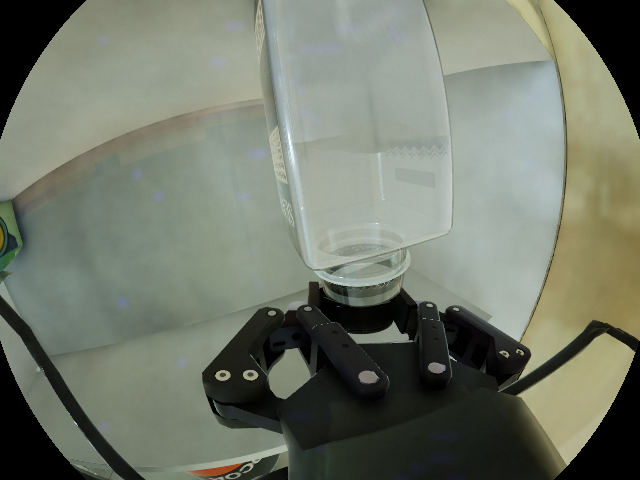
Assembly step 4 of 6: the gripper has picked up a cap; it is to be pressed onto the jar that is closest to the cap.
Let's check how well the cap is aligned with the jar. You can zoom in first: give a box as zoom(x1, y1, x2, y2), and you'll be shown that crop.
zoom(280, 190, 440, 350)
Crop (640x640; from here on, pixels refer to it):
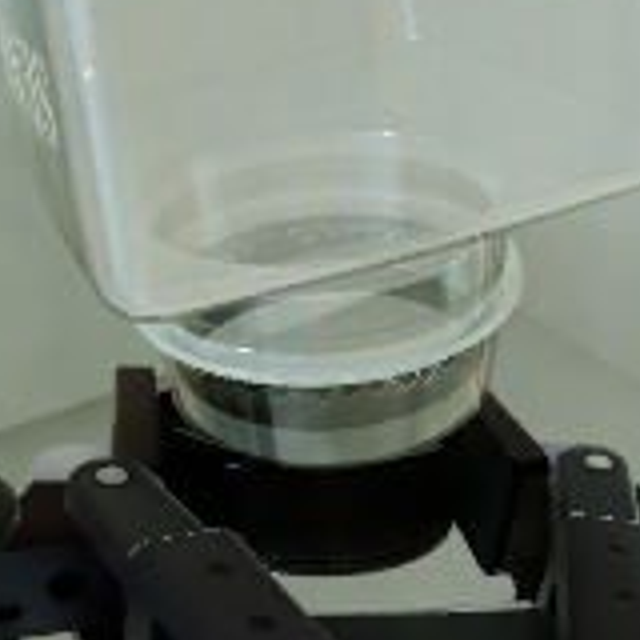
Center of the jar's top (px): [332, 366]
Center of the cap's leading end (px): [308, 409]
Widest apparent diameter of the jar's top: 323 px
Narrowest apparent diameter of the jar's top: 179 px
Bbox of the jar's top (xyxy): [172, 288, 493, 469]
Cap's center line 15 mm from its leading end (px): [301, 490]
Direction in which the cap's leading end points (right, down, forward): [0.05, -1.00, -0.06]
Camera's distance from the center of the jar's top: 14.0 cm

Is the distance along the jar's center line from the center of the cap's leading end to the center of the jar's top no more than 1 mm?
No
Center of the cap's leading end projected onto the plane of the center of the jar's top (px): [301, 321]

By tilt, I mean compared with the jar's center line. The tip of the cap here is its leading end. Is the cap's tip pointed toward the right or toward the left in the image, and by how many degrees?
Toward the right, 8°

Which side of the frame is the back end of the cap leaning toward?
Left

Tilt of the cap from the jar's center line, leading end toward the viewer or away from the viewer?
Away

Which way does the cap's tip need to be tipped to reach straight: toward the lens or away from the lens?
Toward the lens, by 20°.

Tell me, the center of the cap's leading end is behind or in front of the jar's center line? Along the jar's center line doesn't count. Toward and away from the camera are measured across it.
Behind

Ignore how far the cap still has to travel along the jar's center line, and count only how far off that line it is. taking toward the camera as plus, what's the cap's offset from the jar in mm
-14.0 mm
